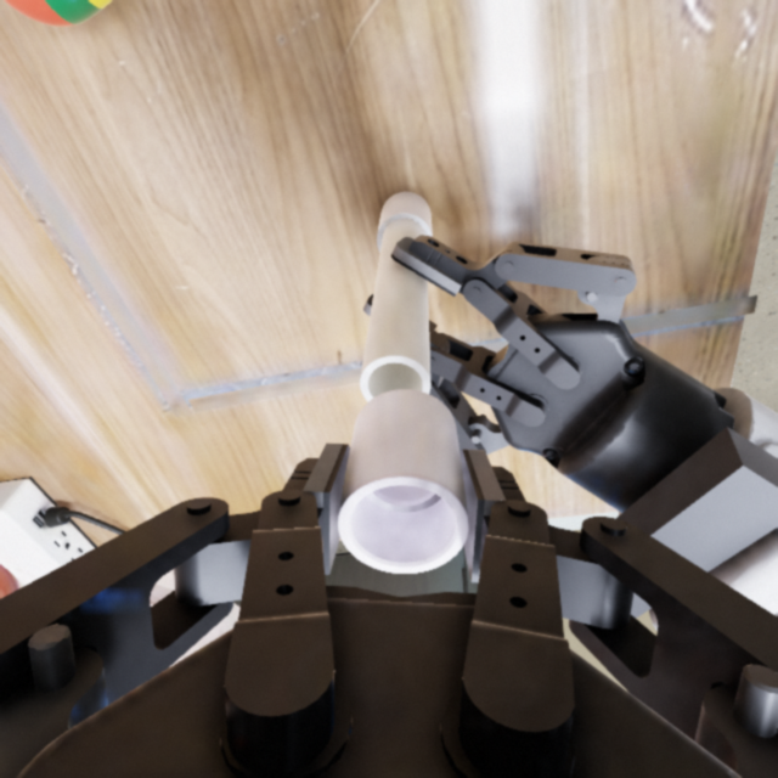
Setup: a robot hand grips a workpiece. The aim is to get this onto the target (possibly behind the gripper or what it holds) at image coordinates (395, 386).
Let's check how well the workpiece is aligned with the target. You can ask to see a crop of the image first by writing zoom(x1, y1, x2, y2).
zoom(250, 200, 630, 580)
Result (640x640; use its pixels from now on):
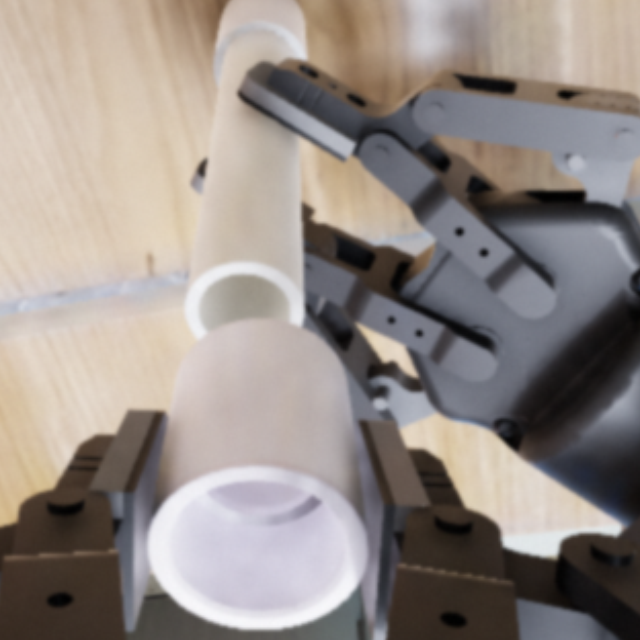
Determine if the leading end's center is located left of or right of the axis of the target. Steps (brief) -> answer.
Leading end at (261, 392), target at (244, 312)
Gap along the axis ≈ 28.0 mm
Pushed straight on, it lands at (264, 307)
Its miss has a component of 19.9 px right
Scale that way ≈ 4.49 px/mm
Offset = 19.9 / 4.49 = 4.4 mm
Final answer: Right
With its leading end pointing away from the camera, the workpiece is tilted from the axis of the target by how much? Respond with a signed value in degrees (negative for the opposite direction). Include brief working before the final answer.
Leading end at (261, 392)
30 mm back along its center line: (258, 493)
If it were straight, that would be at (256, 511)
The difference has a component of 17.0 px closer to the camera
At about 3.98 px/mm, that's 17.0 / 3.98 = 4.3 mm
Its back end leans asin(4.3 / 30) = 8° that way, so its leading end points farther from the camera
Final answer: 8
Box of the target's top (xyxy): [184, 263, 303, 358]
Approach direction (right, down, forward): [0.05, -0.60, 0.79]
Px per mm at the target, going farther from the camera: 3.6
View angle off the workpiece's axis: 34 degrees
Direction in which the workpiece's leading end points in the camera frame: [0.04, -0.49, 0.87]
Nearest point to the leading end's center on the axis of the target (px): (238, 397)
